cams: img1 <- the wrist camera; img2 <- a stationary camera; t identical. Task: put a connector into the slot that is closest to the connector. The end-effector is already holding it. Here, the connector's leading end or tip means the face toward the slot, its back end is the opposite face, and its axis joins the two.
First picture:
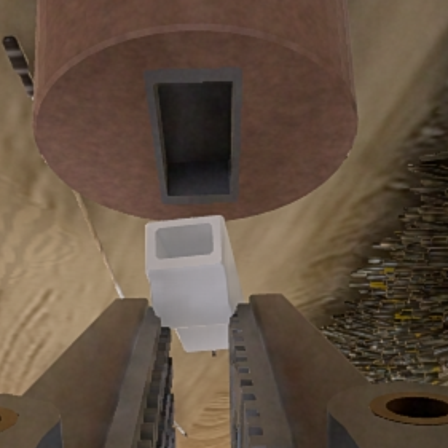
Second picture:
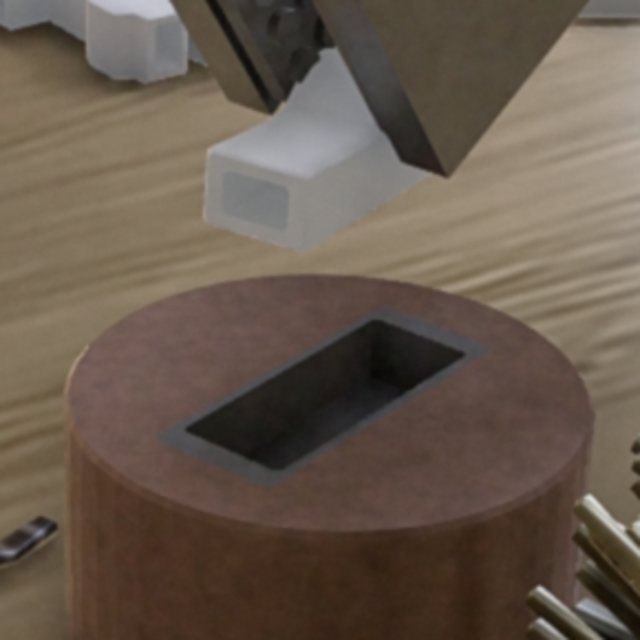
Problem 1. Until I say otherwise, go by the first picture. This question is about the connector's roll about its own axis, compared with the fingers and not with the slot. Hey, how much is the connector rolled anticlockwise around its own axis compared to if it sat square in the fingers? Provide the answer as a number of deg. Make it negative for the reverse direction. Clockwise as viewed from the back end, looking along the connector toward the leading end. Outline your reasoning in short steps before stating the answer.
Across its leading end, its midline runs from [166, 272] to [236, 265]
Square in the fingers, that would run from [165, 270] to [236, 268]
So it's rolled about 8° anticlockwise
Answer: 8

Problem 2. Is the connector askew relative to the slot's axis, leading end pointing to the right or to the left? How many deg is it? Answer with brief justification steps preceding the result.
Leading end at [201, 269]
10 mm back along its center line: [203, 334]
If it were straight, that would be at [203, 336]
The difference has a component of 0.1 px to the left
At about 7.36 px/mm, that's 0.1 / 7.36 = 0.0 mm
Its back end leans asin(0.0 / 10) = 0° that way
Answer: 0 deg

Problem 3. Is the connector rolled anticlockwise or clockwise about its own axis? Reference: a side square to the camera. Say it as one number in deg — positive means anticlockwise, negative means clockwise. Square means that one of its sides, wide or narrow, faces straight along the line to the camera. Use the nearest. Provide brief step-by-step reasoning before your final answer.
Across its leading end, its midline runs from [166, 272] to [236, 265]
Square to the camera, that would run from [165, 270] to [236, 268]
So it's rolled about 9° anticlockwise
Answer: 9

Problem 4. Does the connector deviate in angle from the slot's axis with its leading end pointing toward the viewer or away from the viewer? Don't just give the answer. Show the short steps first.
If it were straight, the connector would be seen about 64° from end-on
It's seen about 61° from end-on
Its back end leans 64 - 61 = 3° toward the viewer, so its leading end points away from the viewer
Answer: away

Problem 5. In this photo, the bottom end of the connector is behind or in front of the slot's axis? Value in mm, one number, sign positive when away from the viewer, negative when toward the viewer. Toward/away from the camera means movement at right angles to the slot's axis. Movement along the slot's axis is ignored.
0.4

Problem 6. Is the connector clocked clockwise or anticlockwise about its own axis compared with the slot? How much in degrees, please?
anticlockwise, 8 deg

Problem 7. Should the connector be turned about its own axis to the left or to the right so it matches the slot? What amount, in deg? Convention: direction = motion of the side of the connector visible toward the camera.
right, 8 deg
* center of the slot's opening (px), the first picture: [197, 145]
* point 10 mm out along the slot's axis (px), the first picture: [198, 206]
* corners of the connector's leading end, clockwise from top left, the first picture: [144, 221], [223, 212], [246, 307], [184, 313]
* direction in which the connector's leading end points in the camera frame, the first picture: [-0.04, -0.95, 0.32]
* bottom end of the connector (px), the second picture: [335, 191]
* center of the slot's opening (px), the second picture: [329, 390]
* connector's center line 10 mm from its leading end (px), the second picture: [343, 79]
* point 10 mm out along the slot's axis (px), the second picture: [333, 289]
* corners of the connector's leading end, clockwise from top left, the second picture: [200, 224], [361, 134], [459, 160], [305, 255]
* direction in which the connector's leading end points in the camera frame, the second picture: [-0.07, 0.92, 0.38]
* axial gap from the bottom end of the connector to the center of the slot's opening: 19.5 mm
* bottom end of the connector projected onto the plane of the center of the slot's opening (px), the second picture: [327, 392]
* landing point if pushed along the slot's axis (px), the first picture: [197, 147]

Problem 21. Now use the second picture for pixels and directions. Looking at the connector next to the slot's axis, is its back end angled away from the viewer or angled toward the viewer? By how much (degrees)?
away, 3 deg

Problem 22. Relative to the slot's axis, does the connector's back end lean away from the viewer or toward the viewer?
away
